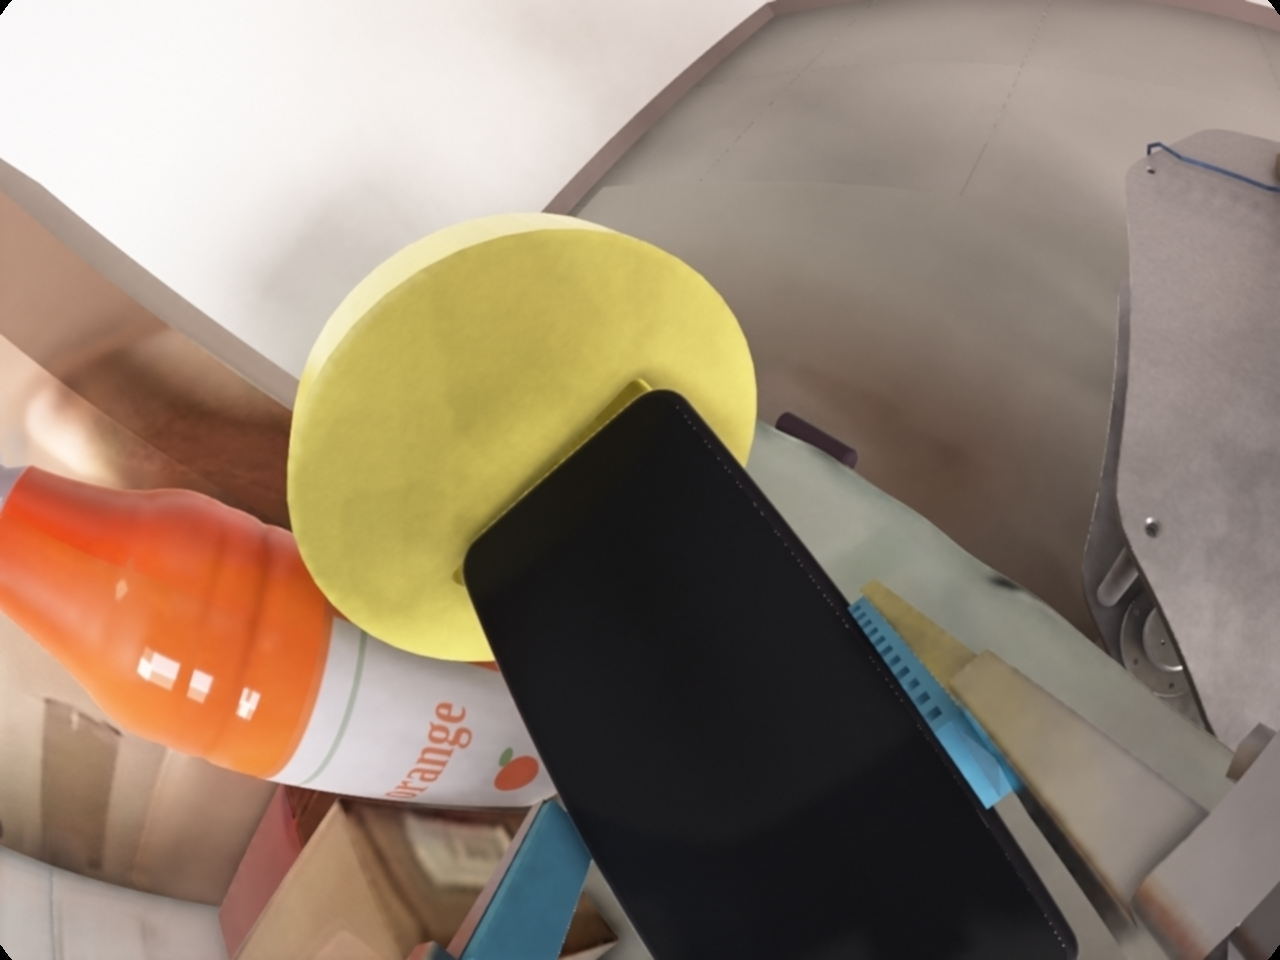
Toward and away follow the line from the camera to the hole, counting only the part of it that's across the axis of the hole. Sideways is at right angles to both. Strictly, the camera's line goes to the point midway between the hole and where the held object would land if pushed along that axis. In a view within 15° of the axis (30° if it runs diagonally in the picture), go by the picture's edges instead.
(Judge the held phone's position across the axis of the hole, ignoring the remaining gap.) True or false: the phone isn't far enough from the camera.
True
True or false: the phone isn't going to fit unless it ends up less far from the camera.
False
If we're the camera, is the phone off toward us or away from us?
toward us
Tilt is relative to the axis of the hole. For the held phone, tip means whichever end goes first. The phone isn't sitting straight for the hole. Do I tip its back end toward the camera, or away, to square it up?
Toward
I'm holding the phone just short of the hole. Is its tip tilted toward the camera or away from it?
Toward the camera.
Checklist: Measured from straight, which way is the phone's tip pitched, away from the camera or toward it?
The tip is pitched 14° toward the camera.
